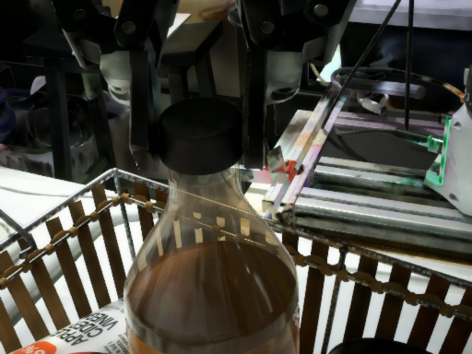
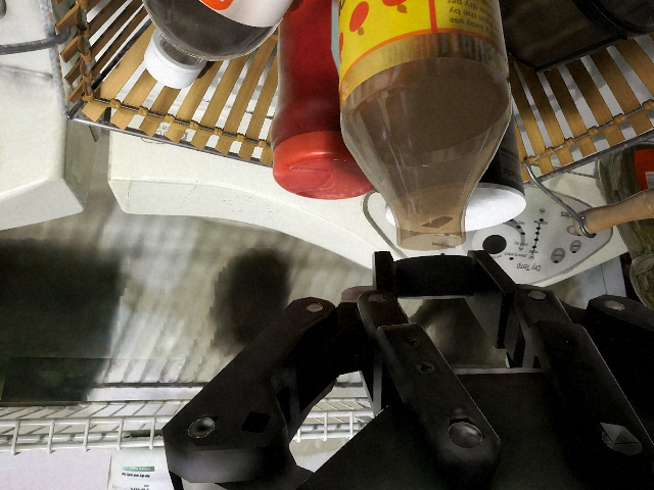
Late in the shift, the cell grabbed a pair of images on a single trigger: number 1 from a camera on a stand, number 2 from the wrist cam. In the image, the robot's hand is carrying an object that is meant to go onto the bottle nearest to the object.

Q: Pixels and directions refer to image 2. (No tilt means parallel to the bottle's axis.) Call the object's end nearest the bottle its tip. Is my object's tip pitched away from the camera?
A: No.
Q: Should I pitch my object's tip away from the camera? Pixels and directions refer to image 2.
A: Yes.
